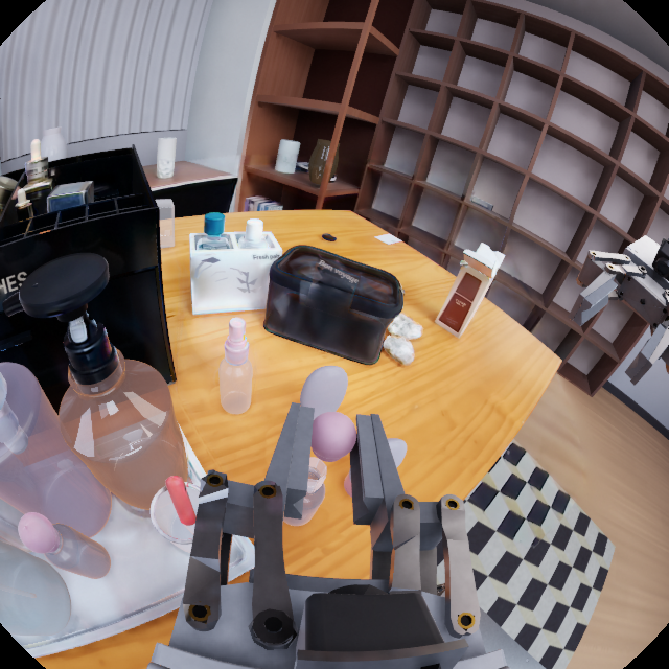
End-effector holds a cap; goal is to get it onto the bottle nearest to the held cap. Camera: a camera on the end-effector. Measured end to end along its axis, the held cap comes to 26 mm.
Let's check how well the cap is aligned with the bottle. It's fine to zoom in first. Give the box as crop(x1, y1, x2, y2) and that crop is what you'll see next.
crop(270, 390, 380, 500)
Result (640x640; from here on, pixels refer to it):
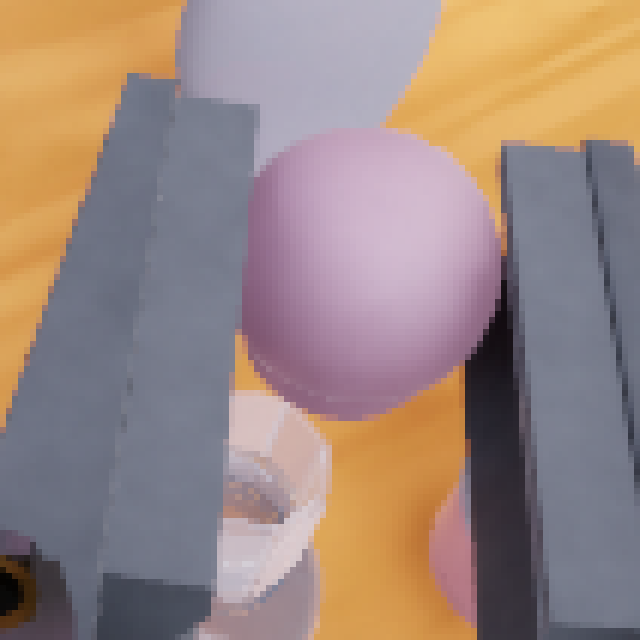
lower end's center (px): (340, 332)
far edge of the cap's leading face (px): (373, 255)
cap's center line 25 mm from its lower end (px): (385, 194)
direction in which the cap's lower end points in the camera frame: [-0.17, 0.75, 0.64]
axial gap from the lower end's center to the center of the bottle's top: 28.8 mm
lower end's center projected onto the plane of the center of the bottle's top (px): (283, 456)
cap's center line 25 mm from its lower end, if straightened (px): (403, 191)
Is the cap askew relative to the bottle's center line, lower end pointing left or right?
right
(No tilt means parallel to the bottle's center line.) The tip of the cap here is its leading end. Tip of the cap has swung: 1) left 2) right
2
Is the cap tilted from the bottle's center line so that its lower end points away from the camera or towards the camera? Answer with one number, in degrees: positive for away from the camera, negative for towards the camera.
2
